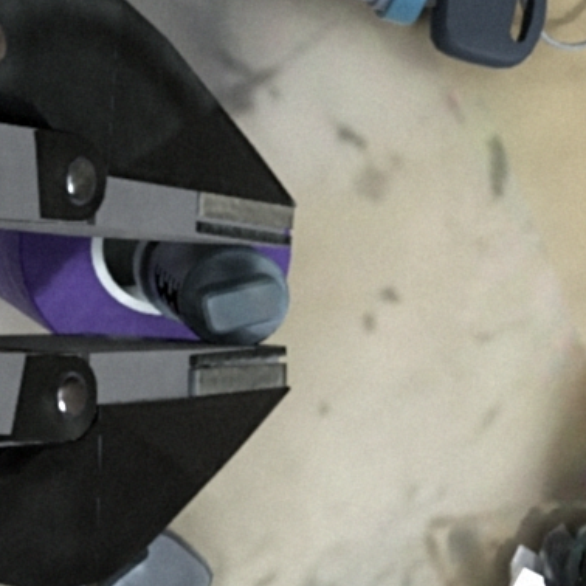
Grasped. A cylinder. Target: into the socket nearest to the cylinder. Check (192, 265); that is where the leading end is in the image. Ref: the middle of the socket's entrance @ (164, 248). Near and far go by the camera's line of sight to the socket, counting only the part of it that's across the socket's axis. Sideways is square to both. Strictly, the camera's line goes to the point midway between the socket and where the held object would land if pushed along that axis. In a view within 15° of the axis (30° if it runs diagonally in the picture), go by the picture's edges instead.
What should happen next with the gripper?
Swing the cylinder's rear end 4° toward the top of the picture and 5° away from the viewer, pivoting on its leading end. Shift the cylinder 1 mm toward the top of the picture and 3 mm toward the viewer. Then slide it straight in.
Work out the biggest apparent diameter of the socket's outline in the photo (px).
122 px
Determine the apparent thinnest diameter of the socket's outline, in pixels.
113 px
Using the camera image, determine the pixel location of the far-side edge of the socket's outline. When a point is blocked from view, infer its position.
(219, 270)
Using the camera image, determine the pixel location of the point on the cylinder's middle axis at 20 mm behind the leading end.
(225, 290)
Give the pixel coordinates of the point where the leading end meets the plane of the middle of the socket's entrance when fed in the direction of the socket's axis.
(185, 262)
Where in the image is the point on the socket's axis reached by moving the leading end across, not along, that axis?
(171, 251)
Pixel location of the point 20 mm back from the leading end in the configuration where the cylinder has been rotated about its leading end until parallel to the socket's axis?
(243, 285)
